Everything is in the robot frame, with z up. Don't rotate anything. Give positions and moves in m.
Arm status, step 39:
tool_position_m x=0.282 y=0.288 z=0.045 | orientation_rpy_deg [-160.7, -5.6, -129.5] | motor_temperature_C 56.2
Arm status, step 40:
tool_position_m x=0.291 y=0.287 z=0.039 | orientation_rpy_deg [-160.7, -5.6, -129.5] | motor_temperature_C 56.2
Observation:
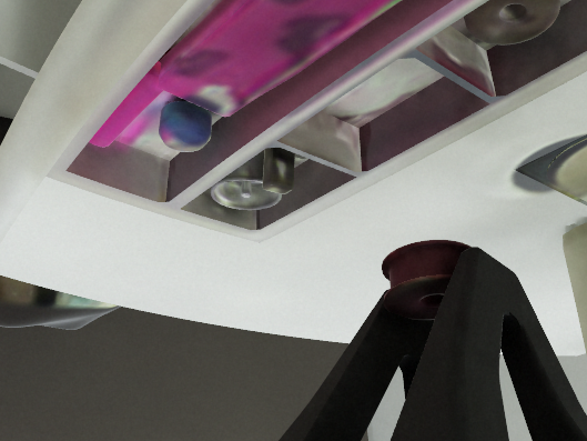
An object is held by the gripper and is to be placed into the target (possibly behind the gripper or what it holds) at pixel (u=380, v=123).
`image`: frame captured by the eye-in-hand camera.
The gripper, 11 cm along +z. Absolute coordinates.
x=0.291 y=0.287 z=0.149
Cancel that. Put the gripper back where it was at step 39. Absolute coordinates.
x=0.282 y=0.288 z=0.045
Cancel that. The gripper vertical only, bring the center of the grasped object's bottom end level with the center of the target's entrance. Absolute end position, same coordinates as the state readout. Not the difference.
x=0.291 y=0.287 z=0.003
